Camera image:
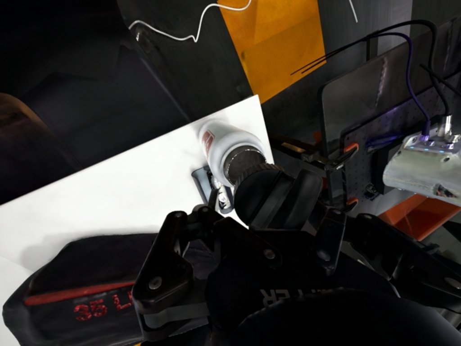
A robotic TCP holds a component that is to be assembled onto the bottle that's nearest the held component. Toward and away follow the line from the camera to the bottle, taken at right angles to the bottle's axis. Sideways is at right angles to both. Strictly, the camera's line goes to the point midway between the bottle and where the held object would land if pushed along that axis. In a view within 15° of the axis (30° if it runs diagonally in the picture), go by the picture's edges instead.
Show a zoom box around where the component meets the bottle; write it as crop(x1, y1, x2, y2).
crop(200, 110, 360, 270)
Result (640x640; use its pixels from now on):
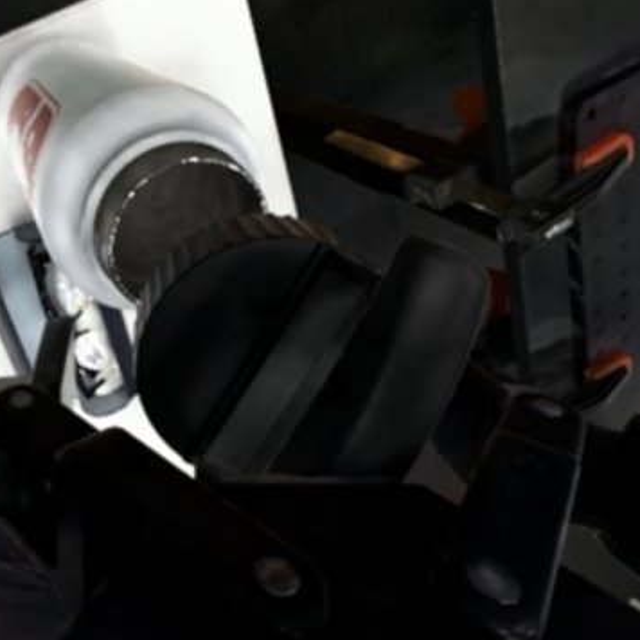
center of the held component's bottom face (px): (254, 328)
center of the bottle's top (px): (191, 241)
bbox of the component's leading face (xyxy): [134, 212, 375, 430]
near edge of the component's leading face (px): (178, 240)
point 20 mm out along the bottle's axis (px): (216, 267)
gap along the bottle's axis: 40 mm
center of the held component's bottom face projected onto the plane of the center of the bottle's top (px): (200, 268)
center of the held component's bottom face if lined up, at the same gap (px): (245, 298)

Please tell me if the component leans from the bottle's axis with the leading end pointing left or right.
right

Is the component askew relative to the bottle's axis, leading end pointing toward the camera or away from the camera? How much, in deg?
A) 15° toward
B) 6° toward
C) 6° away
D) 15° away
D

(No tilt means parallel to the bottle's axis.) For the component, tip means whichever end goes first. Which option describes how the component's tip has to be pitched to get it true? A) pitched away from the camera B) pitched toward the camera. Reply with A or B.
B

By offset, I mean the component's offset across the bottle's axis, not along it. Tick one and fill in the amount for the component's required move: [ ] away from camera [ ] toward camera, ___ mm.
Toward camera, 10 mm

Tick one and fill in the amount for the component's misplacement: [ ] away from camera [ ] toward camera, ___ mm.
Away from camera, 10 mm
